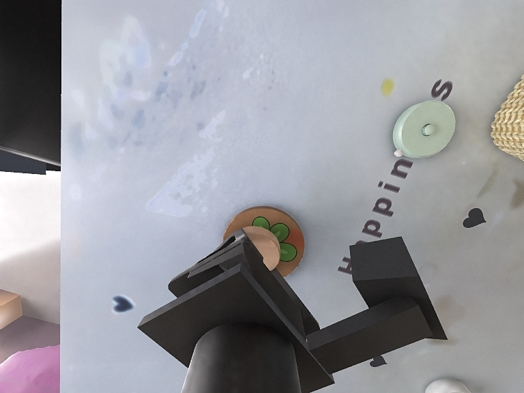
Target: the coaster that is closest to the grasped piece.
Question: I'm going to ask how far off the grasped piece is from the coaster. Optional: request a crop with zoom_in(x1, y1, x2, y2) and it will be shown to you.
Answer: zoom_in(160, 160, 340, 340)
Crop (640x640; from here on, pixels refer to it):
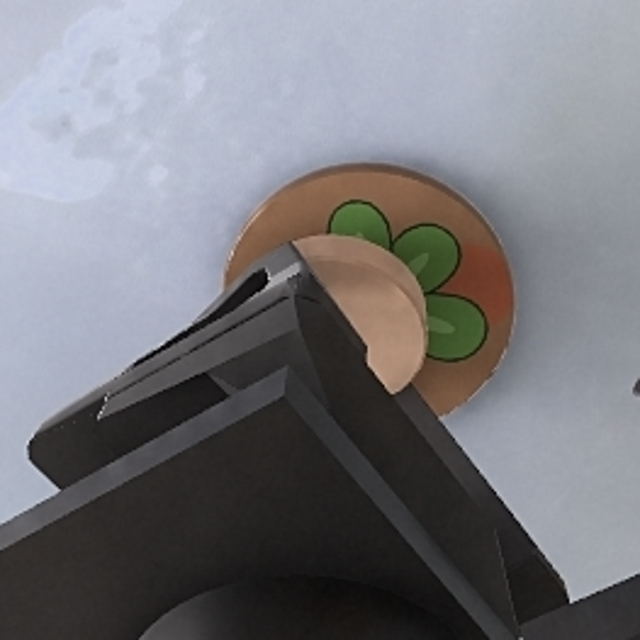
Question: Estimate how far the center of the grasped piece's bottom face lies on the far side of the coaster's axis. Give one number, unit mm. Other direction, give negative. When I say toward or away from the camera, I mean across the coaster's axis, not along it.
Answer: -1.9
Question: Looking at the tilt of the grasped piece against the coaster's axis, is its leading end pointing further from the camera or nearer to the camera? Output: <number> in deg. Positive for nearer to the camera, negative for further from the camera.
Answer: 7
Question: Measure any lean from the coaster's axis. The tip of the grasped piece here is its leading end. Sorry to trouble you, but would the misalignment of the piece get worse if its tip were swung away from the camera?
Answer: No
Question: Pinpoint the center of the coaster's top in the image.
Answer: [366, 309]
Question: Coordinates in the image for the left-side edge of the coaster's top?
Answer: [220, 291]
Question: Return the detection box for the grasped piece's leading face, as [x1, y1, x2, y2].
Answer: [248, 232, 425, 380]
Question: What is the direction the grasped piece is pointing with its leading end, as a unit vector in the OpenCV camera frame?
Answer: [0.07, -0.35, 0.93]
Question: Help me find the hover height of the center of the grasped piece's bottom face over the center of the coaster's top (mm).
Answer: 5.8 mm
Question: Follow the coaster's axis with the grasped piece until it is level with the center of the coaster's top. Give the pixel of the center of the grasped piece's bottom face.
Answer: [338, 300]
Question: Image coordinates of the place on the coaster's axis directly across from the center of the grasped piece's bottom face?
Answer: [366, 319]
